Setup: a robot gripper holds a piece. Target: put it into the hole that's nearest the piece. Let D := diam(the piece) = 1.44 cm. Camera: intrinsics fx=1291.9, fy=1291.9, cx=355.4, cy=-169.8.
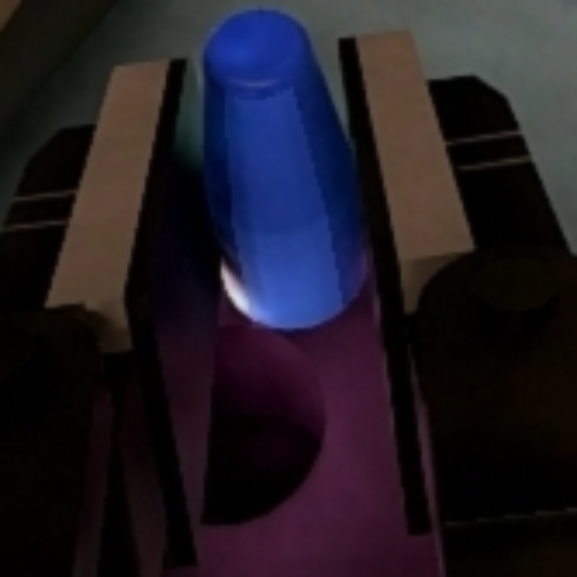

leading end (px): [295, 261]
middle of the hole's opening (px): [227, 419]
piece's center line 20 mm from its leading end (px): [273, 142]
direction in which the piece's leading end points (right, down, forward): [0.07, 0.75, 0.66]
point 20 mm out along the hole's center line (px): [195, 316]
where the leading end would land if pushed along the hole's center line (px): [301, 293]
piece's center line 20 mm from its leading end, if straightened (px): [273, 144]

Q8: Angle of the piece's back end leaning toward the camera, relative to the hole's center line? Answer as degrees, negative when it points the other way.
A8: 0

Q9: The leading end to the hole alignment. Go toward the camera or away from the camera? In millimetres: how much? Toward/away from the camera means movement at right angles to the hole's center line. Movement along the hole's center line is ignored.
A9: 10 mm toward

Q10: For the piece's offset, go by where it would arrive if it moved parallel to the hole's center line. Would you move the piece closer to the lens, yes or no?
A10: Yes
